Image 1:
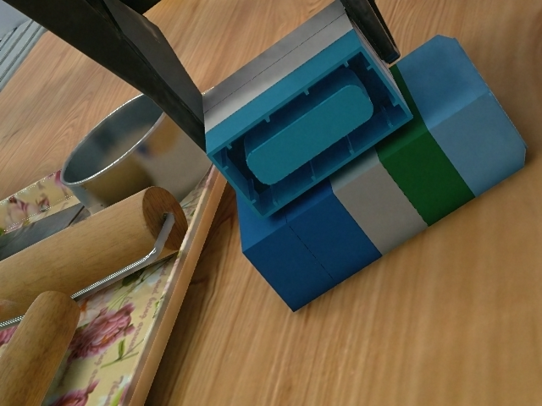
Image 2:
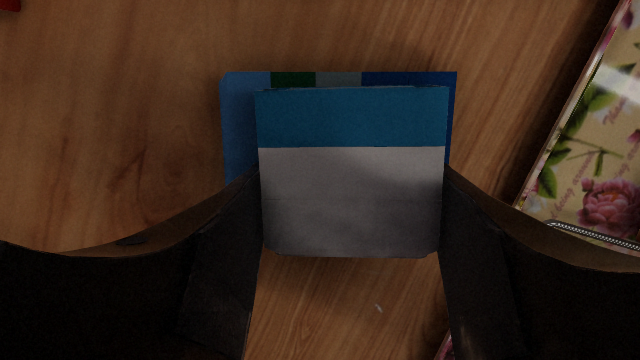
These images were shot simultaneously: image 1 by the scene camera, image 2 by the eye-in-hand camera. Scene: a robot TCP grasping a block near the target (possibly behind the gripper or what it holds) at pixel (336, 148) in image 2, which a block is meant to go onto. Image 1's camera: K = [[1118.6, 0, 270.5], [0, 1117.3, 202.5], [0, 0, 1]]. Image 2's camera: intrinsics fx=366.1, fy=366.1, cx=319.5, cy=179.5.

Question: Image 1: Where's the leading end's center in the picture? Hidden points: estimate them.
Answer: (326, 137)

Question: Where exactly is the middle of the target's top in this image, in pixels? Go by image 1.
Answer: (345, 137)

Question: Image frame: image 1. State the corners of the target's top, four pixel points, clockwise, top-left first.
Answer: (233, 171), (441, 31), (481, 95), (241, 253)

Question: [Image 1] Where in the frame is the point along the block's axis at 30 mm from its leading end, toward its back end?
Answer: (278, 75)

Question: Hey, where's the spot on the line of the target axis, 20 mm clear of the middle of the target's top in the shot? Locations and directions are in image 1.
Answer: (314, 96)

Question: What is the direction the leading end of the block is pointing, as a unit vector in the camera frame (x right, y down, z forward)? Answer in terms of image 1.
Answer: [0.58, 0.71, 0.40]

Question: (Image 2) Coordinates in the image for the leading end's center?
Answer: (350, 157)

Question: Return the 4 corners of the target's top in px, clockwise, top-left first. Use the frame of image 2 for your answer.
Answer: (222, 71), (458, 70), (444, 221), (231, 214)

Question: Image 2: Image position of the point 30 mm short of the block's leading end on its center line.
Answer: (349, 175)

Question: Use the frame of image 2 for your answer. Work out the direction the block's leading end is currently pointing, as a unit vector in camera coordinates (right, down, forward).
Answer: [0.09, -0.28, 0.96]

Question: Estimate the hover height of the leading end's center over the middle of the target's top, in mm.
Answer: 2.7 mm

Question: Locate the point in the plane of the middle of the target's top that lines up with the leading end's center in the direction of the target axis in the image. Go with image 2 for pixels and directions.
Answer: (350, 156)

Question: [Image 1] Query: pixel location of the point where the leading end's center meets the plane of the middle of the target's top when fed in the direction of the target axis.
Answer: (330, 142)

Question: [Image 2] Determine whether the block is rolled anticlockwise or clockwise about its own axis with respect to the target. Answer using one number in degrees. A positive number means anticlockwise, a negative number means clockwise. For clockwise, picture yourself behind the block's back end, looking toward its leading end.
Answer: 1

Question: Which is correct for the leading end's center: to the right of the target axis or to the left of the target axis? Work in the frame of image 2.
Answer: right

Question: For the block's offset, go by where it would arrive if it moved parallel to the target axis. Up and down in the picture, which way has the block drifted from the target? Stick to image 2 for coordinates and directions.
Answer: Down

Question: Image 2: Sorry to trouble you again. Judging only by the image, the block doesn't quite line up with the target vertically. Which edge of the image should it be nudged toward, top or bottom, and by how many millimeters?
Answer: Top, 3.5 mm

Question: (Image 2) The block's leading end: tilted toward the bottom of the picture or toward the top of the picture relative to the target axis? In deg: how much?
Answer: up, 1°
